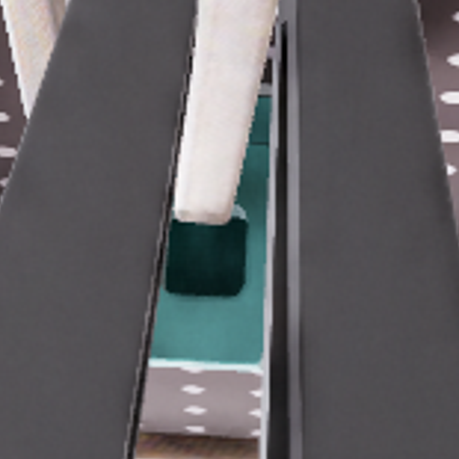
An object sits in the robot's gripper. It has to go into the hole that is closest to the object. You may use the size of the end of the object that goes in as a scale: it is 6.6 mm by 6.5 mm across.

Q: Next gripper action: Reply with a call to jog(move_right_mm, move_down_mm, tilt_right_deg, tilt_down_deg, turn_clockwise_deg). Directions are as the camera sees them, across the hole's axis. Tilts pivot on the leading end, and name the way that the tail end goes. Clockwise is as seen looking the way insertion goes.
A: jog(-0.2, 5.7, -4, 5, -2)
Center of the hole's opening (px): (202, 248)
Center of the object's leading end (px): (204, 194)
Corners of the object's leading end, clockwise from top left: (178, 163), (234, 168), (229, 226), (173, 221)
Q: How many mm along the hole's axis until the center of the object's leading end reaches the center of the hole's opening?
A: Unclear when looking along the axis: probably 0 to 12 mm. A side view would settle it.
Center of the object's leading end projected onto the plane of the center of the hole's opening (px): (204, 196)
